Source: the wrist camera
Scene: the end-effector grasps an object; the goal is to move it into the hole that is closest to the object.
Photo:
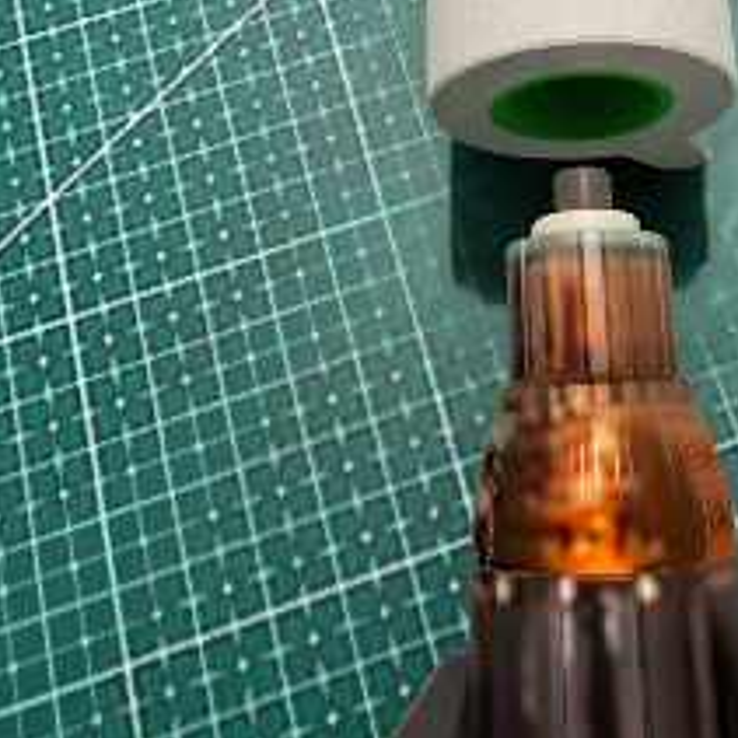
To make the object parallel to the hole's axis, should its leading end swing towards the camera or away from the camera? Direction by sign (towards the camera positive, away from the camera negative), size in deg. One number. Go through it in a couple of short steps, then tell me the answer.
If it were straight, the object would be seen about 72° from end-on
It's seen about 74° from end-on
Its tail end leans 74 - 72 = 2° away from the camera, so its leading end points towards the camera
So: -2

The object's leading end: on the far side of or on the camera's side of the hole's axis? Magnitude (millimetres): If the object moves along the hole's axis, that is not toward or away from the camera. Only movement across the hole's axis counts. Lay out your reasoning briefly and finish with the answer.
Leading end at (581, 173), hole at (582, 109)
Gap along the axis ≈ 9.6 mm
Pushed straight in, it lands at (577, 100)
Its miss has a component of 9.1 px towards the camera
Scale that way ≈ 2.99 px/mm
Offset = 9.1 / 2.99 = 3.0 mm
So: 3.0 mm to the camera's side
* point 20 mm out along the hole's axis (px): (590, 262)
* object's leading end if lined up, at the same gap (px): (586, 181)
